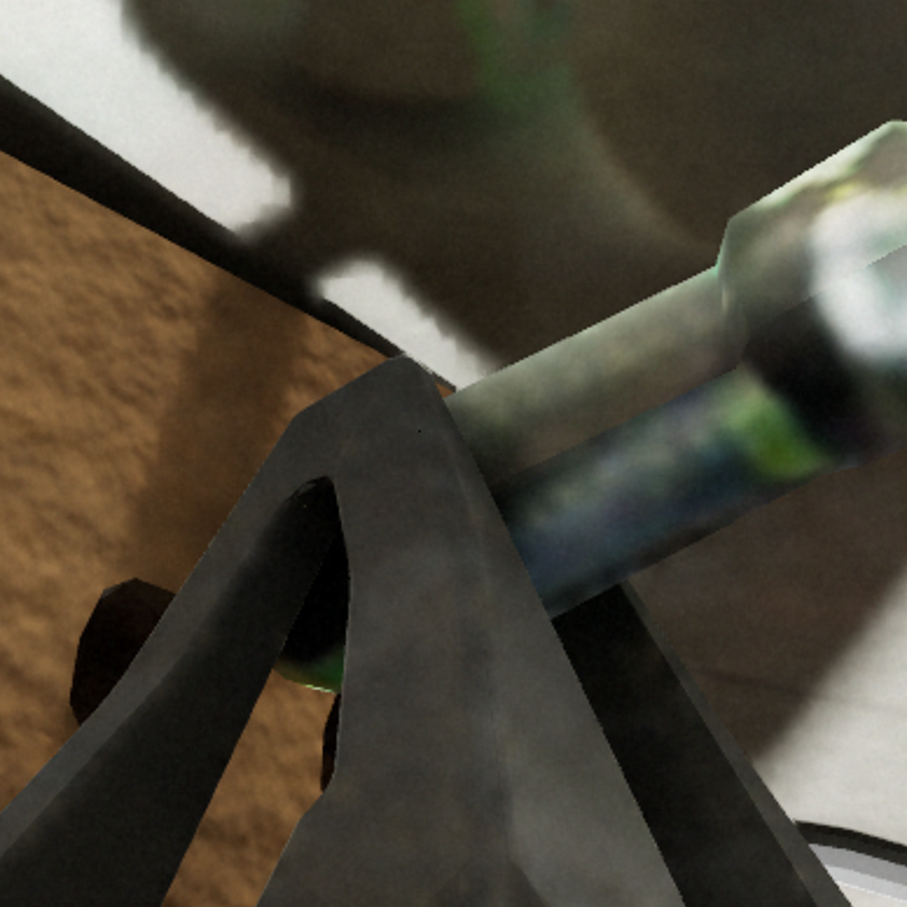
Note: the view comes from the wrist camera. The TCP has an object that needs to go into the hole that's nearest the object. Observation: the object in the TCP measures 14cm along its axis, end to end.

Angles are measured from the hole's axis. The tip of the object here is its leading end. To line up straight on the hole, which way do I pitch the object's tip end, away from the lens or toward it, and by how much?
Away from the lens, 10°

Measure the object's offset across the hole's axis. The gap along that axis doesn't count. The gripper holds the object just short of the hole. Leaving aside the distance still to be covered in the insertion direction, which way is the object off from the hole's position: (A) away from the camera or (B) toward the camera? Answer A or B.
B
